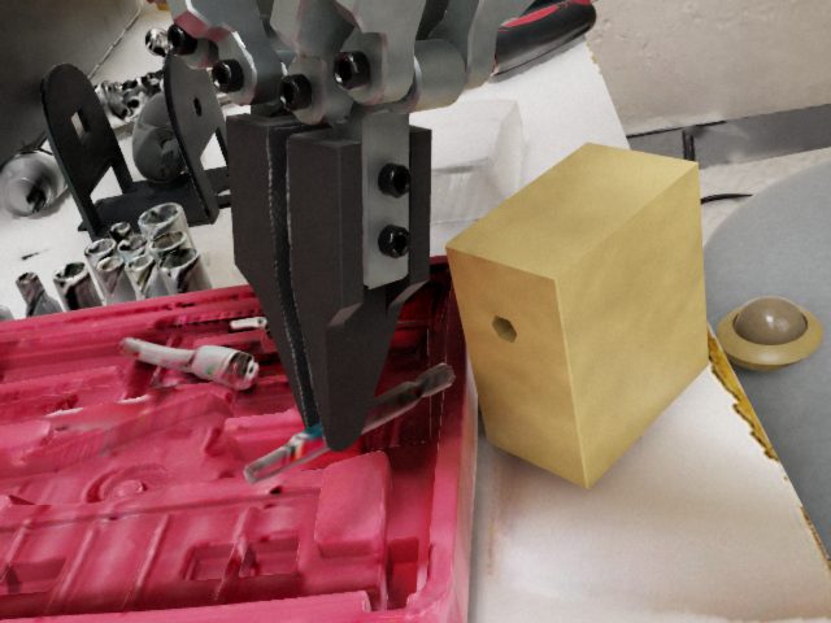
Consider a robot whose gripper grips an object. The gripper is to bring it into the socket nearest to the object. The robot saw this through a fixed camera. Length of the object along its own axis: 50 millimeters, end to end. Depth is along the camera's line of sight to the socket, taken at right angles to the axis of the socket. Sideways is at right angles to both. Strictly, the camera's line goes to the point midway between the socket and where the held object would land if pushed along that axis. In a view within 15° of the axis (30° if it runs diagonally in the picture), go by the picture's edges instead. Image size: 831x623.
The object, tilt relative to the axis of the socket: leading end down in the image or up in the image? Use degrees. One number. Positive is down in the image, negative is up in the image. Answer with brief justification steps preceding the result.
Leading end at [448, 373]
50 mm back along its center line: [246, 474]
If it were straight, that would be at [262, 526]
The difference has a component of 48.7 px up in the image
At about 5.67 px/mm, that's 48.7 / 5.67 = 8.6 mm
Its tail end leans asin(8.6 / 50) = 10° that way, so its leading end points down in the image
Answer: 10

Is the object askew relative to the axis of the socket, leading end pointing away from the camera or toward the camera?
away

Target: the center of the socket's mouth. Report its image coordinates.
[504, 329]

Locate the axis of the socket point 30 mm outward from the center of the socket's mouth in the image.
[408, 408]

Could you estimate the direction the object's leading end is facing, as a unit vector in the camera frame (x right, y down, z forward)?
[0.72, -0.31, 0.62]

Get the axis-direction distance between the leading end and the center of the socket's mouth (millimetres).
18.0 mm

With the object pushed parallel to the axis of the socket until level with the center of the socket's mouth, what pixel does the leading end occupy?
[504, 327]

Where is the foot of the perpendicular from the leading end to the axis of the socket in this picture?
[448, 375]
